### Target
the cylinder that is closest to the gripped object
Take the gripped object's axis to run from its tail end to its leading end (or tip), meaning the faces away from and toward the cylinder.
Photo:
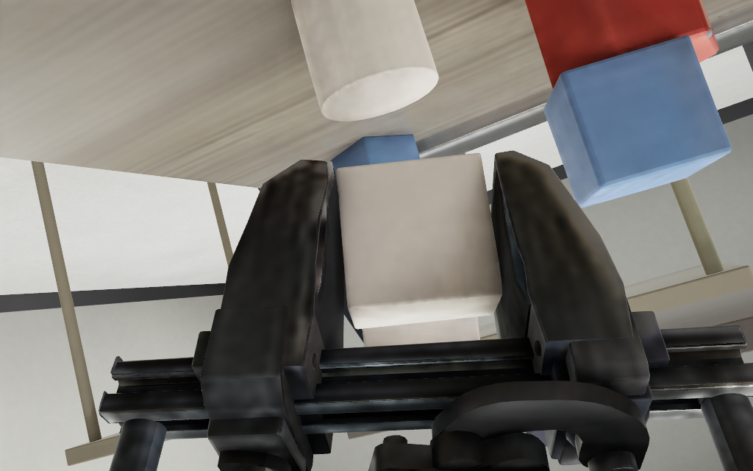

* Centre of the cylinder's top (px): [380, 97]
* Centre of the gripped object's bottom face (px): [409, 220]
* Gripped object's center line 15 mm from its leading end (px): [416, 279]
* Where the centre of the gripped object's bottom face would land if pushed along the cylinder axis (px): [373, 100]
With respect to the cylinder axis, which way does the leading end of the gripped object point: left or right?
Right
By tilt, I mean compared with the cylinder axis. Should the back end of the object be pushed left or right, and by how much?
Right, 8.7°
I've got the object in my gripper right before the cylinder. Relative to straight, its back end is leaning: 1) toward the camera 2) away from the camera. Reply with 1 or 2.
1
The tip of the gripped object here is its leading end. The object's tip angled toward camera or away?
away
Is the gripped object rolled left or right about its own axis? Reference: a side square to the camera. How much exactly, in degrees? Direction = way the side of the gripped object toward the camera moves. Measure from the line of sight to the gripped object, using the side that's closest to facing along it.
Right, 2.3 degrees
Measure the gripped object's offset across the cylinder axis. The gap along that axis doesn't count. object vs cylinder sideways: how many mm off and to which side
1.8 mm, left
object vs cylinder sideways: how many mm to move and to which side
1.8 mm, right
